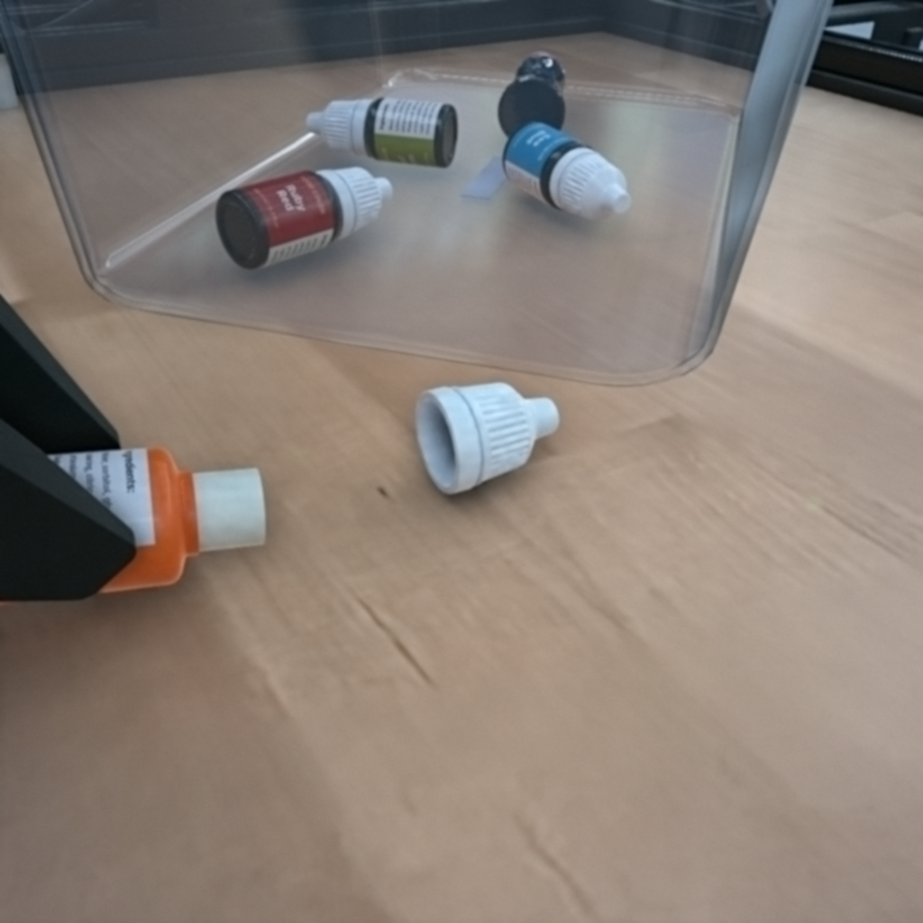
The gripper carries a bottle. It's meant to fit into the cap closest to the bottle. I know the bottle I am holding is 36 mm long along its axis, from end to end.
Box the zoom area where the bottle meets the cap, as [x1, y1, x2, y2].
[0, 240, 560, 800]
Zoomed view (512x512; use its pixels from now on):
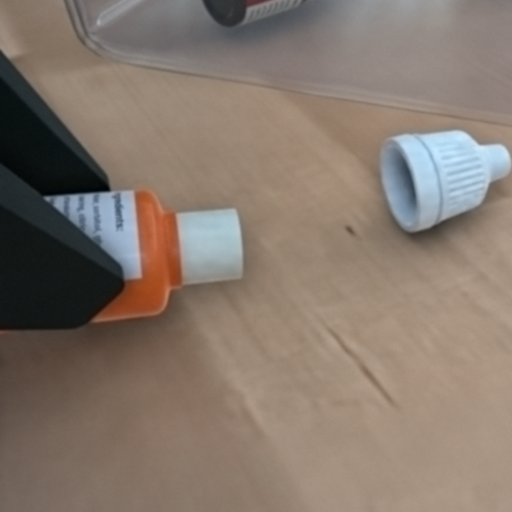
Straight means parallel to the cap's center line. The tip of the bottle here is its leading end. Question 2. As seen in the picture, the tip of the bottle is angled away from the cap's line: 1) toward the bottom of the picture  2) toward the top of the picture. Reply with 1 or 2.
1
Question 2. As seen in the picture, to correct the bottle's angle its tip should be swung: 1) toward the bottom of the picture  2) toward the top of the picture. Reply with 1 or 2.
2
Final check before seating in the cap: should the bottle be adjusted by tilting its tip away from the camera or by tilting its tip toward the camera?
It should be adjusted by tilting its tip 3° away from the camera.
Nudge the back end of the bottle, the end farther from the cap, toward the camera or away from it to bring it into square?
Toward the camera
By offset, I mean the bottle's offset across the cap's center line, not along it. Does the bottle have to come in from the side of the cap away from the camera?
No
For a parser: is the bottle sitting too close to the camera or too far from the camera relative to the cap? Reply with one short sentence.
It is too close to the camera.
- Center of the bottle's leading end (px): (237, 243)
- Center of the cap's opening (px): (399, 185)
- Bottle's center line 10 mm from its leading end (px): (170, 249)
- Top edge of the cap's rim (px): (388, 146)
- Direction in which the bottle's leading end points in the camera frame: [0.94, -0.08, 0.32]
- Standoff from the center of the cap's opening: 31.1 mm
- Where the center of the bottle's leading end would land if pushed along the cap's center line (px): (418, 196)
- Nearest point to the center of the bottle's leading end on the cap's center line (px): (225, 228)
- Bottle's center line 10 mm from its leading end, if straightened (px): (172, 260)
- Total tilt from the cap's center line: 9 deg
